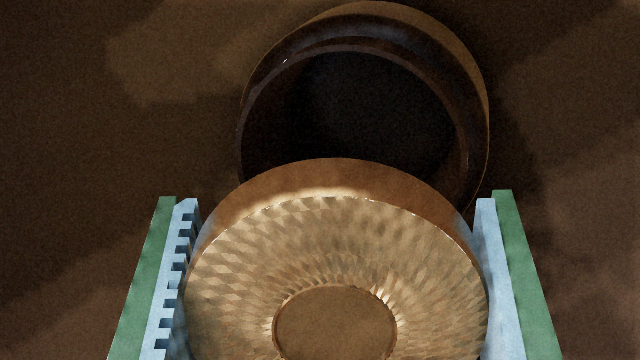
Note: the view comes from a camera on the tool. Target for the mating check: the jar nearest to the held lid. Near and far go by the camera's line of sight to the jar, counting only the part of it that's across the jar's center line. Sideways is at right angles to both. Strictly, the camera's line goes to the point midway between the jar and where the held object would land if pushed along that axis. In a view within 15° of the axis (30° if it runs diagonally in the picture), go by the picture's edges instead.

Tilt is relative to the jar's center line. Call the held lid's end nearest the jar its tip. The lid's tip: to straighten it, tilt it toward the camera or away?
Away, by 6.4°.
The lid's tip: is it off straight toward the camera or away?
Toward, by 6.4°.
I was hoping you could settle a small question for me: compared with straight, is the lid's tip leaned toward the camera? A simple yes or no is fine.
Yes
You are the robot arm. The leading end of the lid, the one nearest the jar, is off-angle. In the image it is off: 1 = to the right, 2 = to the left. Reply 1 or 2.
2
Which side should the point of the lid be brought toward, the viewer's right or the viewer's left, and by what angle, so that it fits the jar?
The viewer's right, 13.1°
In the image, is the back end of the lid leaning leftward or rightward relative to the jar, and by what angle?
Rightward, 13.1°
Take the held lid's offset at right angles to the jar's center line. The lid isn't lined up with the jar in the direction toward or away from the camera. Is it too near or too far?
Too far
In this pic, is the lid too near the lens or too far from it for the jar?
Too far
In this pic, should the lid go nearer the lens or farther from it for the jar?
Nearer
